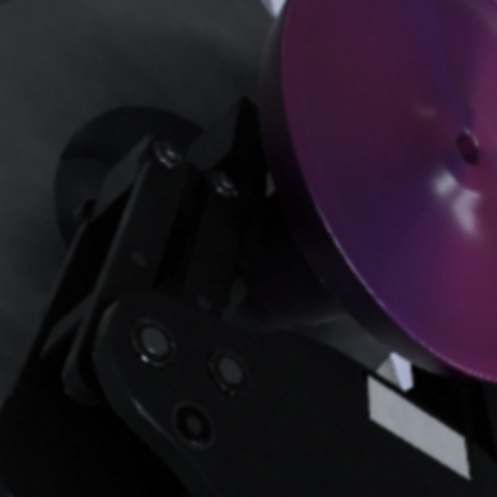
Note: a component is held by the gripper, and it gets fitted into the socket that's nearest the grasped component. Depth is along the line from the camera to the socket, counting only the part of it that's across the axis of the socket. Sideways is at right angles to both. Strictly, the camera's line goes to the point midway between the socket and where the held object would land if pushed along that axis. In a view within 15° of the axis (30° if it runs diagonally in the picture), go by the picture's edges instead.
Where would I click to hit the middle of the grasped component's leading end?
(294, 236)
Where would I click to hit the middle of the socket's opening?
(167, 213)
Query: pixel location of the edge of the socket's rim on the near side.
(74, 262)
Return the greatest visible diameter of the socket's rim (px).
237
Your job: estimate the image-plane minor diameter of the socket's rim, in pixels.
190
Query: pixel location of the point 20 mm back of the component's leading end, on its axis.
(362, 202)
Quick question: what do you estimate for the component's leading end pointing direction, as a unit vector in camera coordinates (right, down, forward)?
[-0.70, 0.33, 0.64]
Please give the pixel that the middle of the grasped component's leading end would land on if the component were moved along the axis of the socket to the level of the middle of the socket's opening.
(248, 261)
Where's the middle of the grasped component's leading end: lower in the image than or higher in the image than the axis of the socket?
lower
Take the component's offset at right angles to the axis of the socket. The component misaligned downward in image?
Yes
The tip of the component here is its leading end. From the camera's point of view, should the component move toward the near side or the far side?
Toward the near side.
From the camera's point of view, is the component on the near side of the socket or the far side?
The far side.
